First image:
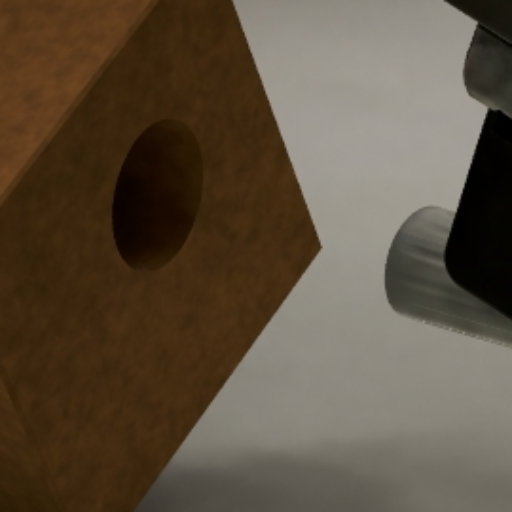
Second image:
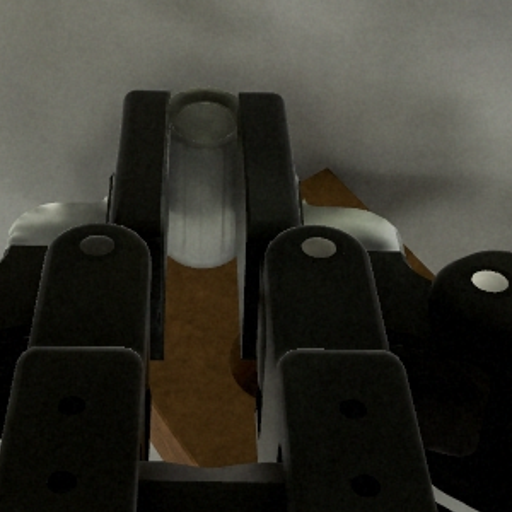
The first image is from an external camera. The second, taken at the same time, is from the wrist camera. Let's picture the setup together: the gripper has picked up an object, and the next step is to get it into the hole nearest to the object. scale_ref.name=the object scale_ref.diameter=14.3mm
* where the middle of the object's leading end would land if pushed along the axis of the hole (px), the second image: [219, 339]
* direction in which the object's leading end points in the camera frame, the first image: [-0.77, -0.24, 0.60]
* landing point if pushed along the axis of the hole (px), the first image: [209, 212]
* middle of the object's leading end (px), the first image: [419, 261]
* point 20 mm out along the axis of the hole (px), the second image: [276, 294]
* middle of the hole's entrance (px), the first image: [158, 195]
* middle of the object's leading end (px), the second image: [202, 235]
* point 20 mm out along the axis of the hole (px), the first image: [291, 226]
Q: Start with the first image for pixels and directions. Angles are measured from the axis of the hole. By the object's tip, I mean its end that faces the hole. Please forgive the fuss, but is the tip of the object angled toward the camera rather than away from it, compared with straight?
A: No
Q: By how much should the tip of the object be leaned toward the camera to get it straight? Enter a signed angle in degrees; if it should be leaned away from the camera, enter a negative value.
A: 5.9°
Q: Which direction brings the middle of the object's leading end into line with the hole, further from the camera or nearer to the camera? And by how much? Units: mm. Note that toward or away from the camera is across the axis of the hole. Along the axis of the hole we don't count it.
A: nearer, 12.4 mm
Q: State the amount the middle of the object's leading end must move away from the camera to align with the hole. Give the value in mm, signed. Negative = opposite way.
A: -12.4
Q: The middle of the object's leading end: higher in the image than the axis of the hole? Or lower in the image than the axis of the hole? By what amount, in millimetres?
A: lower, 0.6 mm
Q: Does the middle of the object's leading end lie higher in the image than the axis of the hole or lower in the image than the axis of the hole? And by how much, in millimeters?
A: lower, 0.6 mm
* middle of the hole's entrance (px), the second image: [281, 357]
